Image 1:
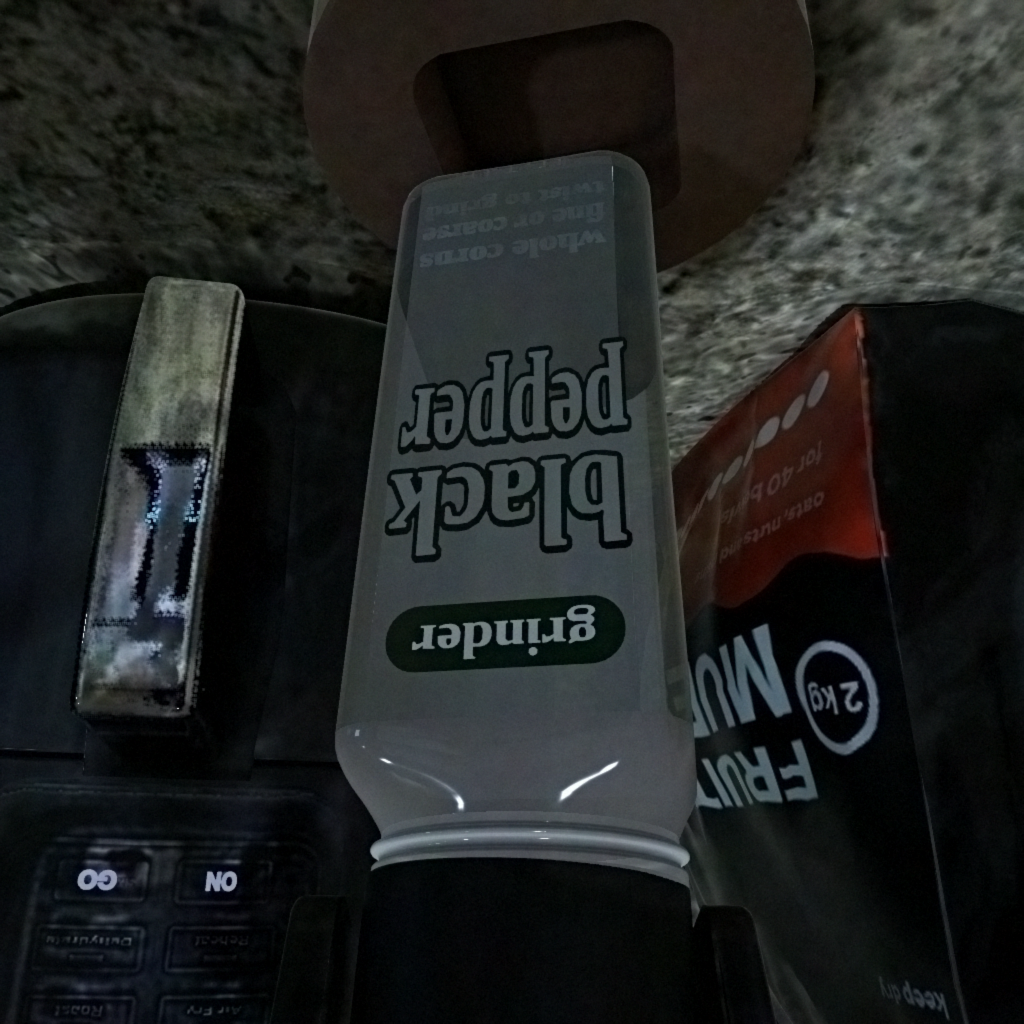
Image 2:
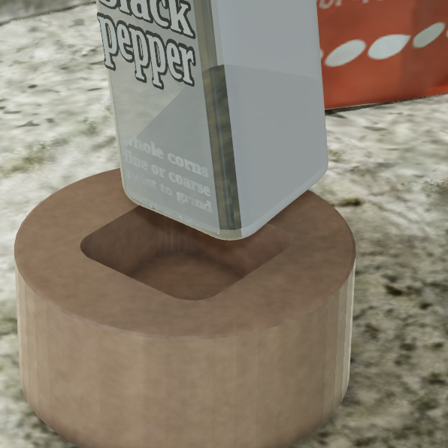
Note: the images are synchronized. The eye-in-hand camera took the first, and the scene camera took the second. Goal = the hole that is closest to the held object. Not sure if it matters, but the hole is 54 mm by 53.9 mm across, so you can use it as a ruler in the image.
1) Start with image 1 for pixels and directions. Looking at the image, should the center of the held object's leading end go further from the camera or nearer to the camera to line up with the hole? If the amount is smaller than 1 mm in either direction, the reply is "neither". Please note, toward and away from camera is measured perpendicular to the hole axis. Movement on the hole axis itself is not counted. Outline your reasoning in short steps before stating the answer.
Image 1: leading end at [539, 250], hole at [555, 143]
Image 2: leading end at [226, 185], hole at [185, 243]
Let g be the gap along the axis, d the offset away from image 1's camera, and s the offset to the right in image 1
s ≈ -3.7 mm
In image 1 it looks 22.3 mm out along the axis: 0.7 g + 0.71 d + 0.01 s = 22.3
In image 2 it looks 12.9 mm across the axis (right is positive): 0.77 d - 0.64 s = 12.9
Solving: g = 18.0 mm, d = 13.7 mm
So: Nearer
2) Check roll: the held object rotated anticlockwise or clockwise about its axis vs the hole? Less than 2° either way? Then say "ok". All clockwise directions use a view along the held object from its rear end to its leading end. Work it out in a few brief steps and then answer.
Across its leading end, its midline runs from [435, 264] to [647, 234]
Matched to the hole, that would run from [436, 265] to [647, 233]
So it's rolled about 1° clockwise
So: ok
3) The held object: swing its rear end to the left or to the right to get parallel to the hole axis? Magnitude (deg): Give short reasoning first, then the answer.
Leading end at [539, 250]
50 mm back along its center line: [536, 427]
If it were straight, that would be at [538, 446]
The difference has a component of 1.8 px to the left
At about 4.93 px/mm, that's 1.8 / 4.93 = 0.4 mm
Its rear end leans asin(0.4 / 50) = 0° that way
So: 0°
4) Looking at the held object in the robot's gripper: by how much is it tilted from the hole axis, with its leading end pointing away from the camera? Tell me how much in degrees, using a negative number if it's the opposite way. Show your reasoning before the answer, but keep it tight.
Leading end at [539, 250]
50 mm back along its center line: [536, 427]
If it were straight, that would be at [538, 446]
The difference has a component of 16.6 px nearer to the camera
At about 2.24 px/mm, that's 16.6 / 2.24 = 7.4 mm
Its rear end leans asin(7.4 / 50) = 9° that way, so its leading end points further from the camera
So: 9
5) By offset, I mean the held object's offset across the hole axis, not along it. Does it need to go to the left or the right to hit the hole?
right
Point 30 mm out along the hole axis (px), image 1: [556, 253]
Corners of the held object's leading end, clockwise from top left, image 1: [403, 177], [639, 139], [654, 311], [461, 335]
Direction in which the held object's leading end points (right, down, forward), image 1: [0.03, -0.86, 0.51]
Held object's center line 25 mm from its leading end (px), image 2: [218, 120]
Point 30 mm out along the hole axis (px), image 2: [186, 161]
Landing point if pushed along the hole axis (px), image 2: [225, 233]
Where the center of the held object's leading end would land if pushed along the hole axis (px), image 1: [539, 188]
